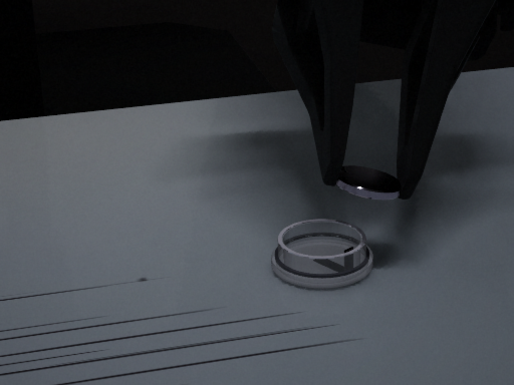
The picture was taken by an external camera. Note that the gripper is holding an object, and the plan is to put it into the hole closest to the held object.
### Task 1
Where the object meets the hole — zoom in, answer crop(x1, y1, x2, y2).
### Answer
crop(230, 90, 490, 350)
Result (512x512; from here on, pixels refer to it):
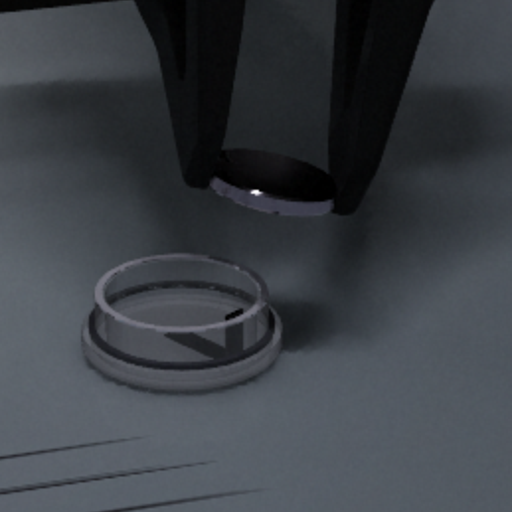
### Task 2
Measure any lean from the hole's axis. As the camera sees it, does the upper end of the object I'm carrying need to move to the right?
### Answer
No
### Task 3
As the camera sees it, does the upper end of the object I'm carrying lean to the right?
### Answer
Yes
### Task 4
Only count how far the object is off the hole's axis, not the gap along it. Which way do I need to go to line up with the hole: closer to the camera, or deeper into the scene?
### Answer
Closer to the camera.
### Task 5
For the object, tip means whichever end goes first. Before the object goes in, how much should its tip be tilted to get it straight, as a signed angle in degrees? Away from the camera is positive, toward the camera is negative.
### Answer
+4°
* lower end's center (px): (268, 193)
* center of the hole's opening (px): (181, 291)
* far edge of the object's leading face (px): (266, 171)
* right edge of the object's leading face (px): (335, 207)
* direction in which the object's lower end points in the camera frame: [-0.18, 0.92, 0.34]
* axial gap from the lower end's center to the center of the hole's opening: 14 mm
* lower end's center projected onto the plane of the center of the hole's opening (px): (267, 277)
